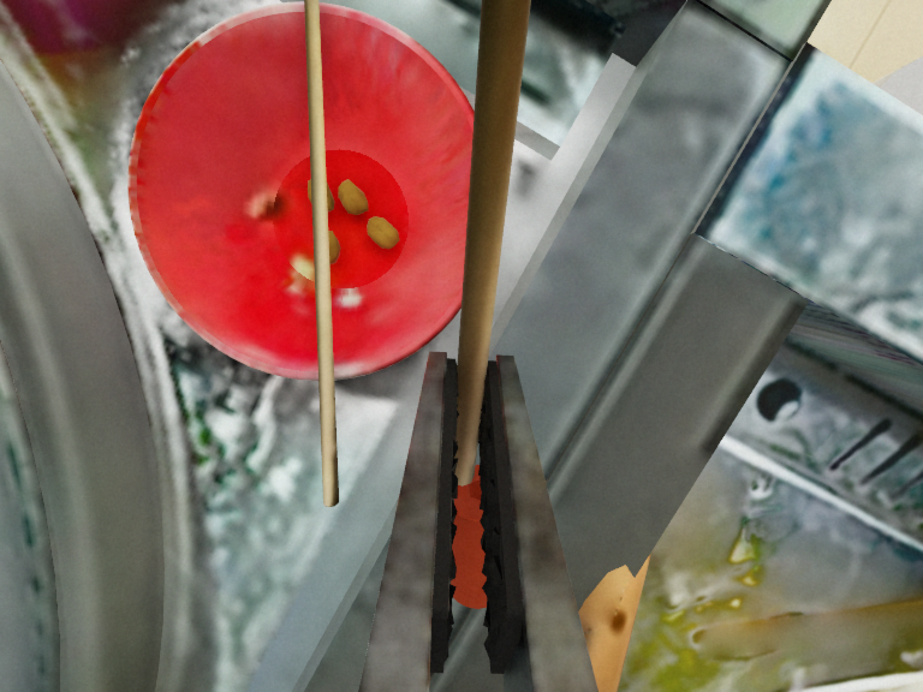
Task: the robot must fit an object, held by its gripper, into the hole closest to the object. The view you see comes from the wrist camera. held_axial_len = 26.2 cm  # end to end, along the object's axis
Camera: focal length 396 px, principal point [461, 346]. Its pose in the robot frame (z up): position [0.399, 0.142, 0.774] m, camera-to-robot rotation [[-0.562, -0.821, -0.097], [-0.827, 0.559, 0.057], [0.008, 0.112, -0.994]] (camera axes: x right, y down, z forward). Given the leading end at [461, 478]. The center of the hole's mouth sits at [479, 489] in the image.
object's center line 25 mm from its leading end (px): [467, 417]
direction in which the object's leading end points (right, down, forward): [-0.05, 0.79, 0.61]
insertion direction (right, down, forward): [0.00, 0.89, 0.45]
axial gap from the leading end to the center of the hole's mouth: 1.1 cm
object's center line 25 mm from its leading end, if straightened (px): [462, 404]
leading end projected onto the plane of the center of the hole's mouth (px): [461, 506]
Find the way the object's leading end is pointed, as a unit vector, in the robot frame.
[-0.68, 0.52, -0.52]
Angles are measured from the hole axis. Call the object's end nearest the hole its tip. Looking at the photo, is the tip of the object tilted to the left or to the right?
To the left.
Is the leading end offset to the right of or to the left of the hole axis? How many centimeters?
0.5 cm left
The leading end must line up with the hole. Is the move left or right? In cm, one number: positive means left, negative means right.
-0.5
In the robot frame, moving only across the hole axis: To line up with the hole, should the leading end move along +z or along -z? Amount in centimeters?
0.6 cm -z
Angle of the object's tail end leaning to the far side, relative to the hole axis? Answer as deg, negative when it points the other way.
-11
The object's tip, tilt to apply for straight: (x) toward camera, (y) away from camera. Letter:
x
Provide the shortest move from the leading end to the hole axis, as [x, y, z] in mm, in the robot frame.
[-1.2, -5.8, -6.1]
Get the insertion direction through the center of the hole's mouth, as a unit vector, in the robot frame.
[-0.77, 0.53, -0.35]
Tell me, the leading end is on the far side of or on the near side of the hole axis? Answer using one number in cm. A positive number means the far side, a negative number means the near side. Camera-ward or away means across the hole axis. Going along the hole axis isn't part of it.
-0.7
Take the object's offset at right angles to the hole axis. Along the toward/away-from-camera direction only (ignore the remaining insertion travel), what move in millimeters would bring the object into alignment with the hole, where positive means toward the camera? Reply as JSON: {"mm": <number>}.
{"mm": -7}
